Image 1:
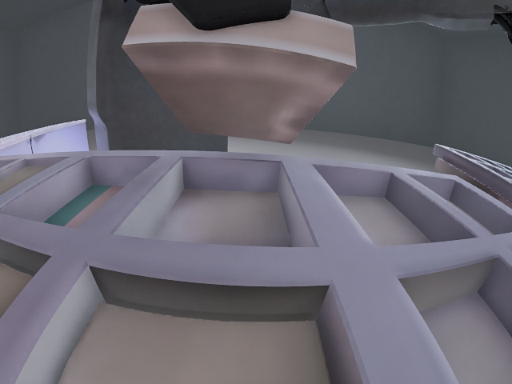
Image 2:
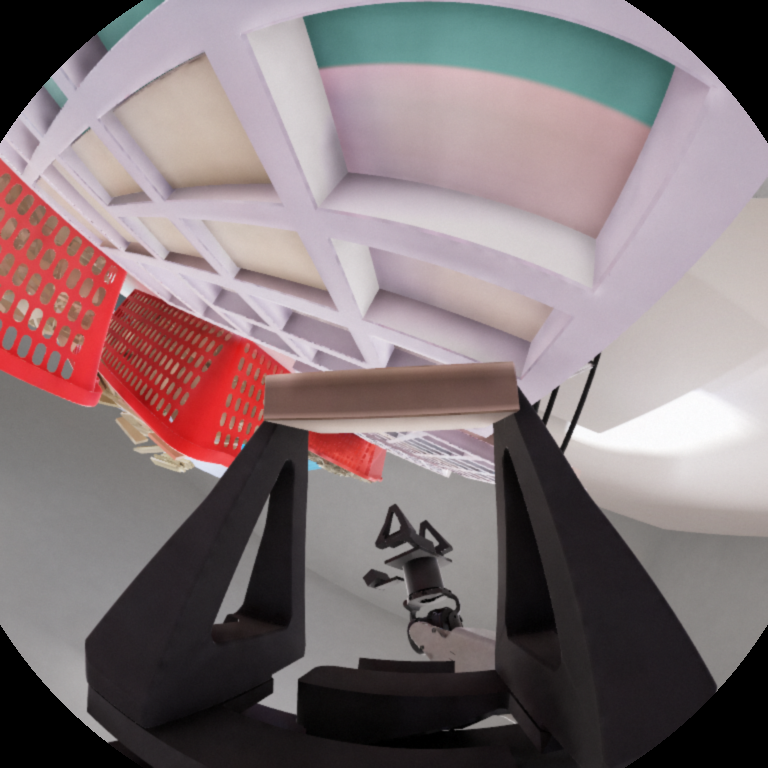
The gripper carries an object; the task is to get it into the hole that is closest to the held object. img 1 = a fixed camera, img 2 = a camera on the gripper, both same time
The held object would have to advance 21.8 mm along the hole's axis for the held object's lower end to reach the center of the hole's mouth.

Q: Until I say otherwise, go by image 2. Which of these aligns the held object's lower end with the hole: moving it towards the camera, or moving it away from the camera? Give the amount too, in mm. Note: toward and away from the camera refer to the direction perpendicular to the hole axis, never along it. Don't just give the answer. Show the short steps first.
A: Image 2: leading end at [393, 387], hole at [441, 315]
Image 1: leading end at [237, 110], hole at [223, 185]
Let g be the gap along the axis, d the offset away from image 2's camera, and s the offset to the right in image 2
s ≈ -3.6 mm
In image 2 it looks 21.2 mm out along the axis: 0.88 g + 0.48 d + 0.01 s = 21.2
In image 1 it looks 3.1 mm across the axis (right is positive): 0.96 d + 0.29 s = 3.1
Solving: g = 21.8 mm, d = 4.3 mm
So: 4.3 mm towards

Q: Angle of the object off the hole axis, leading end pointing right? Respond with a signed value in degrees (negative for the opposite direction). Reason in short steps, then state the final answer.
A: Leading end at [393, 387]
10 mm back along its center line: [394, 426]
If it were straight, that would be at [377, 422]
The difference has a component of 17.5 px right
At about 4.03 px/mm, that's 17.5 / 4.03 = 4.3 mm
Its rear end leans asin(4.3 / 10) = 25° that way, so its leading end points left
So: -25

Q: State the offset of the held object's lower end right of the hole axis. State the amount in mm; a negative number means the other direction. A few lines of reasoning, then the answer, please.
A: Leading end at [393, 387], hole at [441, 315]
Gap along the axis ≈ 21.8 mm
Pushed straight in, it lands at [426, 316]
Its miss has a component of 13.5 px left
Scale that way ≈ 3.72 px/mm
Offset = 13.5 / 3.72 = 3.6 mm
So: -3.6
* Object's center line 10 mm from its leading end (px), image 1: [242, 76]
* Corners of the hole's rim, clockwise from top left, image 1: [181, 157], [281, 161], [317, 246], [110, 233]
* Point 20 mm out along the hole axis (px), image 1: [224, 115]
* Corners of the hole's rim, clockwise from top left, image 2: [328, 237], [573, 315], [520, 379], [361, 319]
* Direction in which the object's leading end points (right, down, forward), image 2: [-0.02, -0.97, 0.22]
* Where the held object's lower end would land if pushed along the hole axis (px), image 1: [234, 192]

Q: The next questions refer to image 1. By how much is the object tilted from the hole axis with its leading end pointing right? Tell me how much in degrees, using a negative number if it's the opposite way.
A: -6

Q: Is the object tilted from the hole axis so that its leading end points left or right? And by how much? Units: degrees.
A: 6 degrees left
